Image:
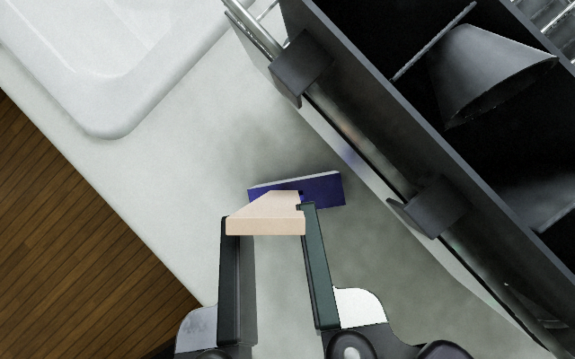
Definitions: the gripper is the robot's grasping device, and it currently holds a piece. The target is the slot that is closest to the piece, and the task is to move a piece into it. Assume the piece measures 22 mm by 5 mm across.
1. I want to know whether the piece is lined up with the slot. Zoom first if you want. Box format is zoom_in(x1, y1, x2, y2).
zoom_in(230, 140, 330, 240)
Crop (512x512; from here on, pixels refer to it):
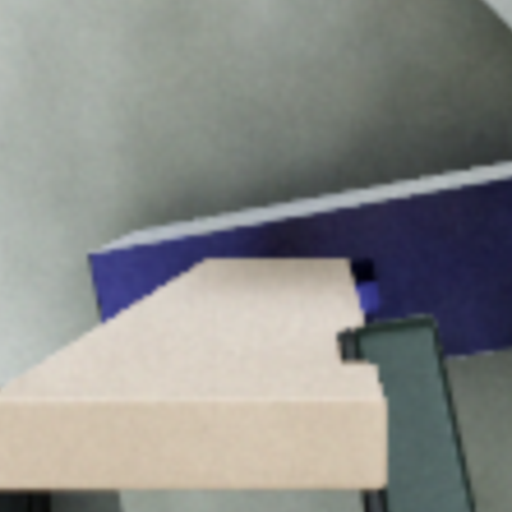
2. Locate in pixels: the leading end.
(276, 274)
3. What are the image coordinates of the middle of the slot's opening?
(298, 297)
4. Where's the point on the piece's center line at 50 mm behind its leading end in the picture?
(260, 304)
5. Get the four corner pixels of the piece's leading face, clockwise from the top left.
(205, 258), (347, 257), (348, 290), (206, 290)
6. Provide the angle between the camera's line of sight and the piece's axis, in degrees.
5 degrees
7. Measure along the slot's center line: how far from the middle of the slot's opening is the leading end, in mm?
Can't tell exactly when looking along the axis: probably 0 to 16 mm. A side view would help.
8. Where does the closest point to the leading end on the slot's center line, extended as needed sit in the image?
(294, 305)
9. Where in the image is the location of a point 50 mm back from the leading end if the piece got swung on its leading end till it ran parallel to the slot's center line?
(234, 328)
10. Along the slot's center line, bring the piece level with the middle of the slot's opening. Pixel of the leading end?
(281, 268)
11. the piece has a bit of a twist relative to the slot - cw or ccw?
cw
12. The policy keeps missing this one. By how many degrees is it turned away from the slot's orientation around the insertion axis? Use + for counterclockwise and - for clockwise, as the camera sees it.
-10°
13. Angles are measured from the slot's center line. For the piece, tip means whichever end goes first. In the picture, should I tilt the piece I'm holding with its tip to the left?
No
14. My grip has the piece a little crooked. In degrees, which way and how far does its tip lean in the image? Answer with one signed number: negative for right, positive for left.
3°
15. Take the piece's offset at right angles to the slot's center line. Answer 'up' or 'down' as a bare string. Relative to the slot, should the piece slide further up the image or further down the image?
down
